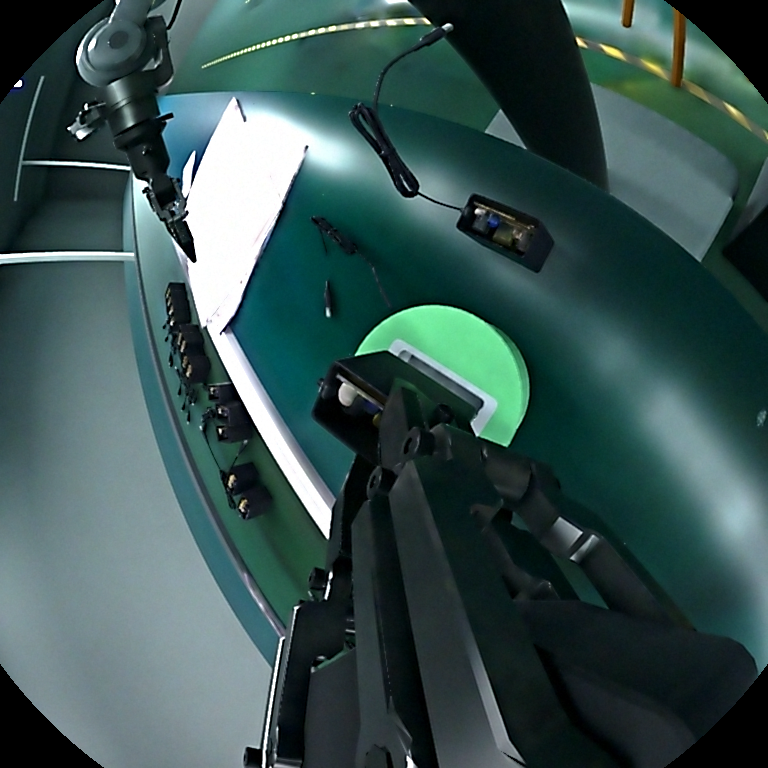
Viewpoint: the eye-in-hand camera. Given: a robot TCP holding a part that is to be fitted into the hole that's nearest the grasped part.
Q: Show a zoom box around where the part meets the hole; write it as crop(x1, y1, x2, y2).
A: crop(320, 260, 550, 490)
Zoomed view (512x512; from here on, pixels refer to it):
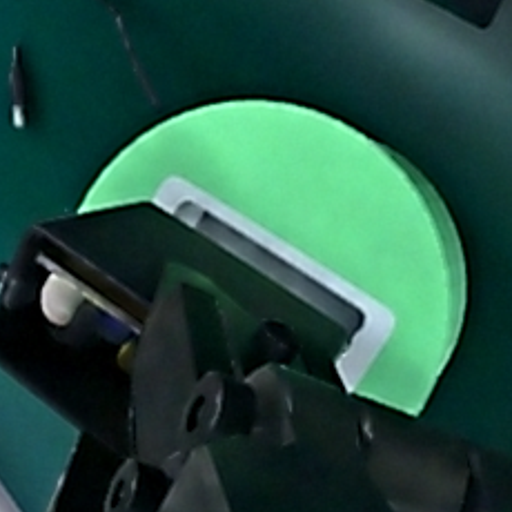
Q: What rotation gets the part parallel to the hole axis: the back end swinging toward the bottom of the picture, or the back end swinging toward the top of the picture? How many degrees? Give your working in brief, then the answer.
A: Leading end at (216, 315)
30 mm back along its center line: (148, 357)
If it were straight, that would be at (169, 332)
The difference has a component of 26.9 px toward the bottom of the picture
At about 6.18 px/mm, that's 26.9 / 6.18 = 4.4 mm
Its back end leans asin(4.4 / 30) = 8° that way, so its leading end points toward the top of the picture
Answer: 8° up
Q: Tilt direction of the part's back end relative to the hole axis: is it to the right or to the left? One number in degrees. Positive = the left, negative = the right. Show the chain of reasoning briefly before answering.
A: Leading end at (216, 315)
30 mm back along its center line: (148, 357)
If it were straight, that would be at (169, 332)
The difference has a component of 21.5 px to the left
At about 5.91 px/mm, that's 21.5 / 5.91 = 3.6 mm
Its back end leans asin(3.6 / 30) = 7° that way, so its leading end points to the right
Answer: 7
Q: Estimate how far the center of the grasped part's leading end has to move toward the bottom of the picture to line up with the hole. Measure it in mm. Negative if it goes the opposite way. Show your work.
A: Leading end at (216, 315), hole at (243, 305)
Gap along the axis ≈ 25.5 mm
Pushed straight in, it lands at (243, 305)
Its miss has a component of 0.4 px toward the bottom of the picture
Scale that way ≈ 4.31 px/mm
Offset = 0.4 / 4.31 = 0.1 mm
Answer: -0.1
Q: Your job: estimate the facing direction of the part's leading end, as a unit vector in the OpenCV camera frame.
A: [0.45, -0.18, 0.87]
